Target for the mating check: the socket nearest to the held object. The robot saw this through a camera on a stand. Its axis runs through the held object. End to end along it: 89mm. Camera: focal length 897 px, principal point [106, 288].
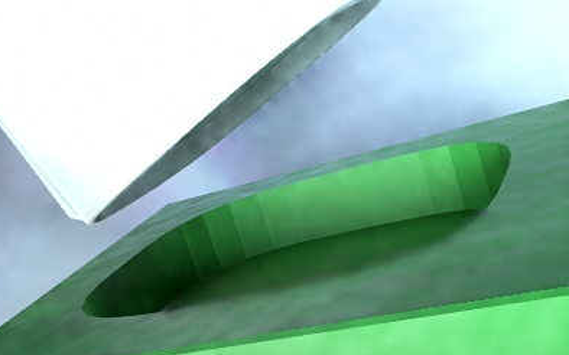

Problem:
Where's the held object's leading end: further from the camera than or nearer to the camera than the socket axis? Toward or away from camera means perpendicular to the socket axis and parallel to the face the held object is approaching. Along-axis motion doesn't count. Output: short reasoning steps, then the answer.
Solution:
Leading end at [242, 107], socket at [292, 223]
Gap along the axis ≈ 21.9 mm
Pushed straight in, it lands at [273, 204]
Its miss has a component of 24.5 px further from the camera
Scale that way ≈ 1.05 px/mm
Offset = 24.5 / 1.05 = 23.3 mm
=> further

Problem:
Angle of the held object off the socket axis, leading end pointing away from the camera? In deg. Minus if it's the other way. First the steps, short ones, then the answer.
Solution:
If it were straight, the held object would be seen about 85° from end-on
It's seen about 95° from end-on
Its back end leans 95 - 85 = 10° further from the camera, so its leading end points nearer to the camera
=> -10

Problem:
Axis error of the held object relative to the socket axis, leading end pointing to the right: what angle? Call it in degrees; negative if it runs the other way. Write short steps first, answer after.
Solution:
Leading end at [242, 107]
20 mm back along its center line: [183, 33]
If it were straight, that would be at [212, 14]
The difference has a component of 33.3 px to the left
At about 4.88 px/mm, that's 33.3 / 4.88 = 6.8 mm
Its back end leans asin(6.8 / 20) = 20° that way, so its leading end points to the right
=> 20
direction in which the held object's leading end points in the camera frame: [0.62, 0.79, -0.02]
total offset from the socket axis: 23.5 mm
